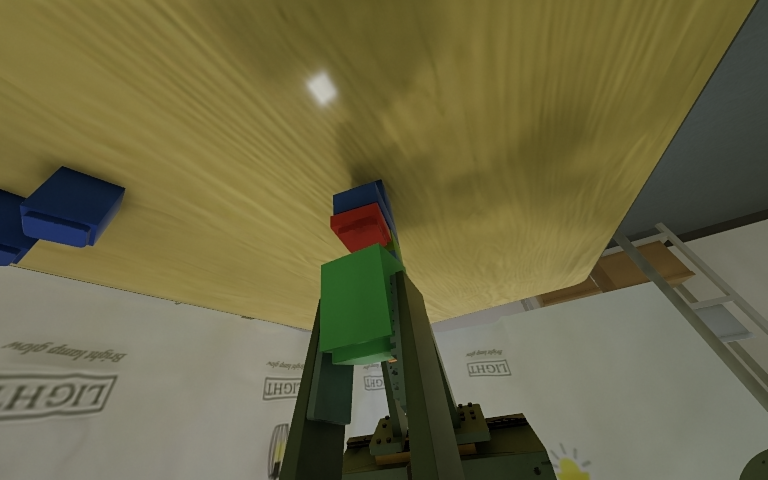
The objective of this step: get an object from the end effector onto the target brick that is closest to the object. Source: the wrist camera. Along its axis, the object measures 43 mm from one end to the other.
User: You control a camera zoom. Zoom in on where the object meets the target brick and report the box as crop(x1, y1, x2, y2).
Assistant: crop(230, 110, 510, 390)
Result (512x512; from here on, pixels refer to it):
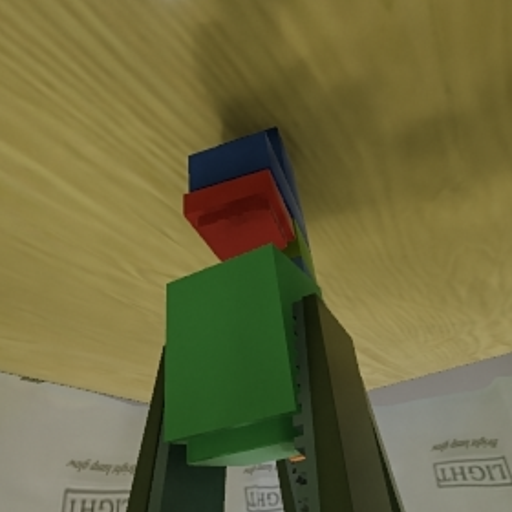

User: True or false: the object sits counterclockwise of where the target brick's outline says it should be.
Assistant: True.

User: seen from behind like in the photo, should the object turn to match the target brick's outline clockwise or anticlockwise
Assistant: clockwise

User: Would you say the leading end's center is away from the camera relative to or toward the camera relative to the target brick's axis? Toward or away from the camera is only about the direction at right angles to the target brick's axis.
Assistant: toward

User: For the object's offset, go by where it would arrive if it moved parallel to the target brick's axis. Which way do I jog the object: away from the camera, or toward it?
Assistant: away

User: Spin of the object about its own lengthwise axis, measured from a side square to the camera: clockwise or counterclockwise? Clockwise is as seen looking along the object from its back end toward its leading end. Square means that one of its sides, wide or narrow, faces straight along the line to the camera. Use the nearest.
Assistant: counterclockwise

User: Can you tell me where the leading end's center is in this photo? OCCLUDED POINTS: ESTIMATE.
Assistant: [248, 285]

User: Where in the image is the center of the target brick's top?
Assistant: [244, 238]

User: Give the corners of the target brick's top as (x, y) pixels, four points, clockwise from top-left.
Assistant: [192, 228], [268, 206], [289, 248], [223, 266]

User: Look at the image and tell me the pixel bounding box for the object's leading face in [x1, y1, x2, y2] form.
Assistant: [165, 241, 321, 318]

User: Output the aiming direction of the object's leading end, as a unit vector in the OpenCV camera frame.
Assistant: [-0.13, -0.83, 0.54]

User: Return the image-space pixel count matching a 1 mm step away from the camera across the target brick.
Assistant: 1.6

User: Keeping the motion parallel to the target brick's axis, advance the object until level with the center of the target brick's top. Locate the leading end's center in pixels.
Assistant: [240, 205]
